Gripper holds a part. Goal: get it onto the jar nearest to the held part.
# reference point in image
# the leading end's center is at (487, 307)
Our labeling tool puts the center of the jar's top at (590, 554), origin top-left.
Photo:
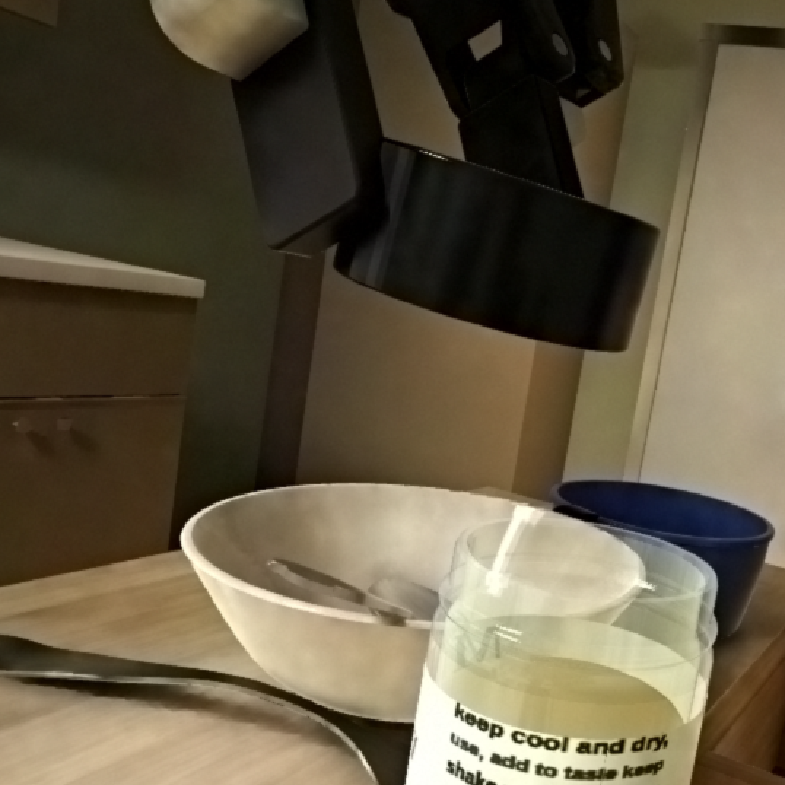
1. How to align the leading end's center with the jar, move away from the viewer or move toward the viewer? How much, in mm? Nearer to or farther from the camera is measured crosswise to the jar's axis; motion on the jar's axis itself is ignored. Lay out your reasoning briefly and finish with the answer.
Leading end at (487, 307), jar at (590, 554)
Gap along the axis ≈ 37.0 mm
Pushed straight on, it lands at (453, 521)
Its miss has a component of 14.0 px away from the viewer
Scale that way ≈ 1.62 px/mm
Offset = 14.0 / 1.62 = 8.6 mm
Final answer: Toward, 8.6 mm
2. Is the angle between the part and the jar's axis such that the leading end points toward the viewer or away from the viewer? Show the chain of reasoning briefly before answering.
Leading end at (487, 307)
20 mm back along its center line: (518, 189)
If it were straight, that would be at (506, 186)
The difference has a component of 1.4 px toward the viewer
At about 0.86 px/mm, that's 1.4 / 0.86 = 1.6 mm
Its upper end leans asin(1.6 / 20) = 5° that way, so its leading end points away from the viewer
Final answer: Away
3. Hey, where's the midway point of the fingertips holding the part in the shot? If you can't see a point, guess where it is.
(457, 268)
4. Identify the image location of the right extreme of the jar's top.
(718, 572)
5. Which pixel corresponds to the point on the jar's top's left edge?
(455, 535)
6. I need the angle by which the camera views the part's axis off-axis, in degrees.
83°
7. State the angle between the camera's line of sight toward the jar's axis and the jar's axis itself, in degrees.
74°
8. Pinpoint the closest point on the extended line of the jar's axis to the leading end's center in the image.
(629, 334)
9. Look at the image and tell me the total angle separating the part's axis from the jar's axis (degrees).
8°
